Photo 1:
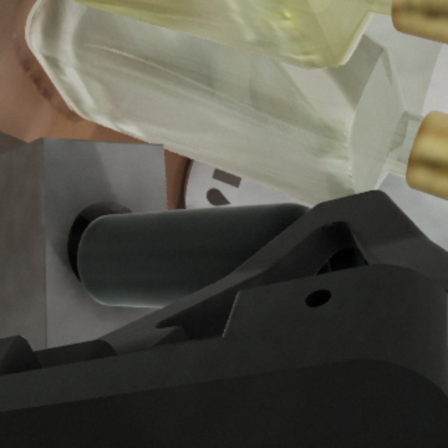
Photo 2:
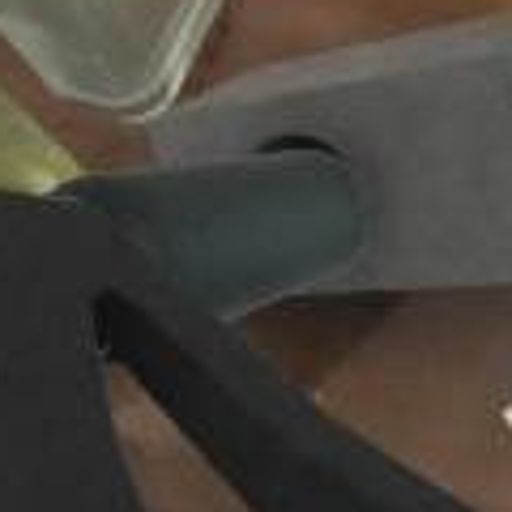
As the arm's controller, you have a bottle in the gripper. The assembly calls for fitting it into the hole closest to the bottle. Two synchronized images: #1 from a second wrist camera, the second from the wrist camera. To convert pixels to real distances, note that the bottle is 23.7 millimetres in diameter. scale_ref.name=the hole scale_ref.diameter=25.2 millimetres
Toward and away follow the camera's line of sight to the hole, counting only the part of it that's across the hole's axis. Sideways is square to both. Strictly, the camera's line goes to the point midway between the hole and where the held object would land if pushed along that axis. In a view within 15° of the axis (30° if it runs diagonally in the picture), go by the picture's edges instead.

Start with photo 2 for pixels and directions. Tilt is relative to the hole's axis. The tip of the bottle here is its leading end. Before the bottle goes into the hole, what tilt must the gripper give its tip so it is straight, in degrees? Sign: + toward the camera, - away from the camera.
+9.1°
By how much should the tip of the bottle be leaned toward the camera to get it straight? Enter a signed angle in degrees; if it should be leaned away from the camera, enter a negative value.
9.1°
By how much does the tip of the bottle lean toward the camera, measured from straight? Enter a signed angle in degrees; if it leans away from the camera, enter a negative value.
-9.1°
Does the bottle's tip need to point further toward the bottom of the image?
No
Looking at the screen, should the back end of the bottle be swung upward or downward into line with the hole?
downward
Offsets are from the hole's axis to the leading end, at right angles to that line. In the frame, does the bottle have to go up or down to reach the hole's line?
It has to go up in the frame.
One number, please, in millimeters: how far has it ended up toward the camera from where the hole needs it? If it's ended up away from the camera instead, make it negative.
+1.8 mm
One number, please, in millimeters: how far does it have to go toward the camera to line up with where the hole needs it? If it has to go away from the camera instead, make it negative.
-1.8 mm
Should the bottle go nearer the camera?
No
